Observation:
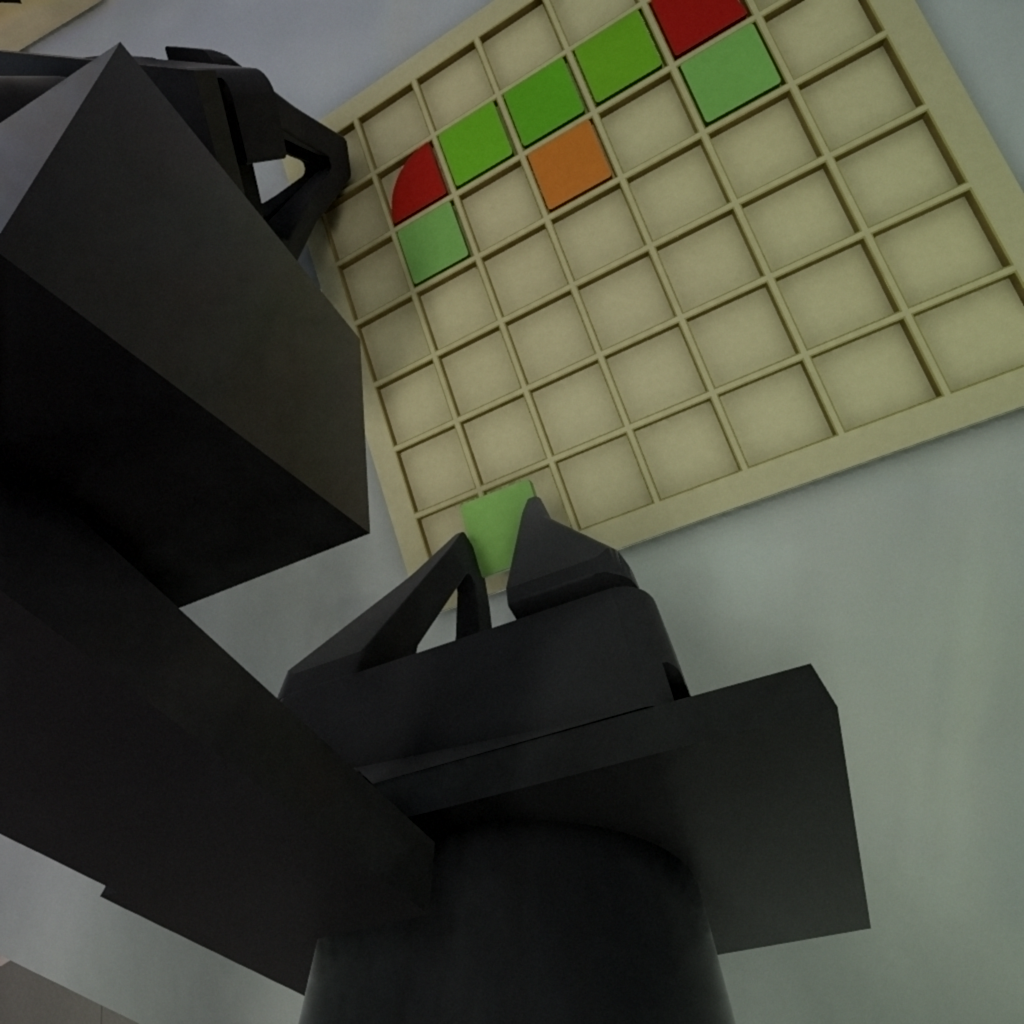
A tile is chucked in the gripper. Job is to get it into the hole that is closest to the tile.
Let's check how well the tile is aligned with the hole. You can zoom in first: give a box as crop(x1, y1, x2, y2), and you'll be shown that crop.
crop(430, 420, 630, 620)
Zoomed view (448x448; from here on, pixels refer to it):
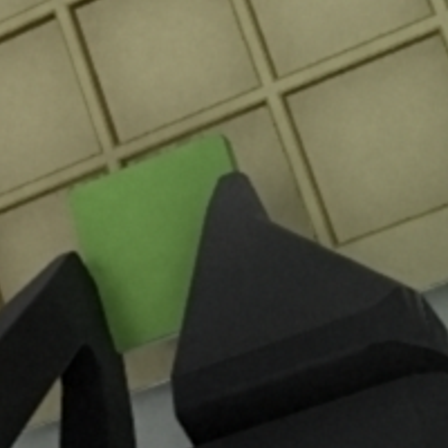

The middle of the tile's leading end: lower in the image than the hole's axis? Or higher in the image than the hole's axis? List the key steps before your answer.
Leading end at (174, 245), hole at (216, 204)
Gap along the axis ≈ 23.5 mm
Pushed straight in, it lands at (220, 249)
Its miss has a component of 44.2 px toward the bottom of the picture
Scale that way ≈ 6.17 px/mm
Offset = 44.2 / 6.17 = 7.2 mm
So: Lower

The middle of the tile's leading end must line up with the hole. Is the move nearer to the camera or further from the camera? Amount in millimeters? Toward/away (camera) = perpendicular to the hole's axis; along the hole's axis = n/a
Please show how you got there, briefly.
Leading end at (174, 245), hole at (216, 204)
Gap along the axis ≈ 23.5 mm
Pushed straight in, it lands at (220, 249)
Its miss has a component of 10.2 px nearer to the camera
Scale that way ≈ 5.92 px/mm
Offset = 10.2 / 5.92 = 1.7 mm
So: 1.7 mm further

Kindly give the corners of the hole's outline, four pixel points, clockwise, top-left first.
(119, 160), (265, 100), (319, 251), (168, 307)

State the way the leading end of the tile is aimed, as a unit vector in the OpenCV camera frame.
[0.33, 0.15, 0.93]

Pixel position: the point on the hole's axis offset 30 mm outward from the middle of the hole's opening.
(155, 191)
